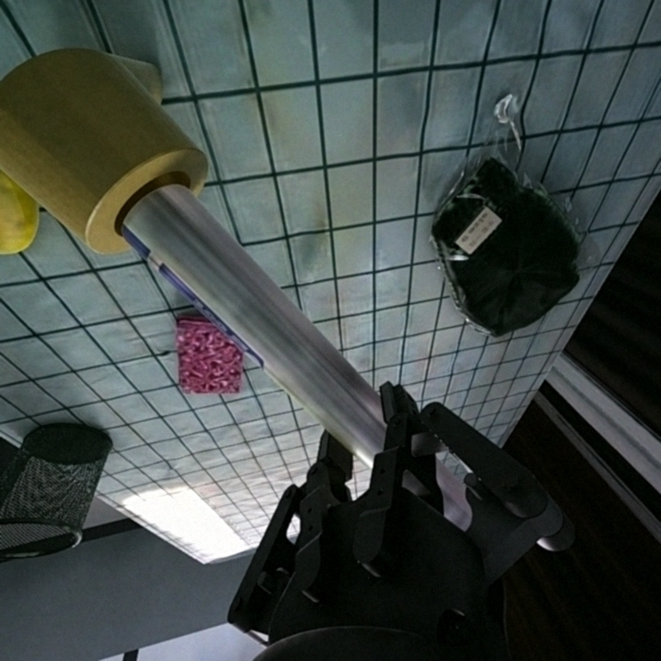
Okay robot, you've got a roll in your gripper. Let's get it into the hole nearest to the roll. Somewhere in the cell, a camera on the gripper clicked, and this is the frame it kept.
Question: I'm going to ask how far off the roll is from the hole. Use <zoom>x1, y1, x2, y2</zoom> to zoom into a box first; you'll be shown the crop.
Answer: <zoom>30, 110, 340, 420</zoom>
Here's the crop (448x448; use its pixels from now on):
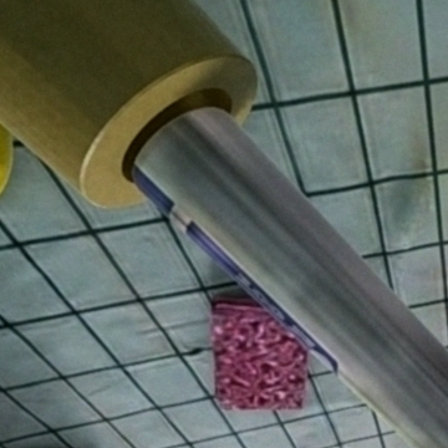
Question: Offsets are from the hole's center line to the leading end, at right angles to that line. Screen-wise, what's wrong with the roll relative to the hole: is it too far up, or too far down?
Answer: It's too far down on the screen.
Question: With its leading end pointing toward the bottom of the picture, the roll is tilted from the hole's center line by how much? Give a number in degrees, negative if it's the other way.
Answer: -1
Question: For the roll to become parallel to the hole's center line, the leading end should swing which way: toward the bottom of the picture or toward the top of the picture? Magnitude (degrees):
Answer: Down, 1°
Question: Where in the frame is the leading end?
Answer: [178, 144]
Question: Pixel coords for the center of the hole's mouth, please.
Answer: [180, 138]
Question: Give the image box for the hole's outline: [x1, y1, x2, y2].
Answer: [121, 87, 232, 183]
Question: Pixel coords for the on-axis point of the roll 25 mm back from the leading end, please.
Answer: [237, 203]
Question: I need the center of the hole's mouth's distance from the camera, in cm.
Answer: 17.2 cm
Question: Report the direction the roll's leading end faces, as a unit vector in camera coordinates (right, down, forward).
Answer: [-0.65, -0.71, -0.26]
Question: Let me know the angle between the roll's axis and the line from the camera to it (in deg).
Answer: 69°
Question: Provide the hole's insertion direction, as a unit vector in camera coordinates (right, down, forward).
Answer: [-0.66, -0.70, -0.26]
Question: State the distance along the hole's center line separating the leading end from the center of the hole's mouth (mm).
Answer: 0.8 mm
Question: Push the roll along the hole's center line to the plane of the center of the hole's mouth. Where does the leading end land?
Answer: [176, 142]
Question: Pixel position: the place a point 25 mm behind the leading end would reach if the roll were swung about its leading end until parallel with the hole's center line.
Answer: [237, 203]
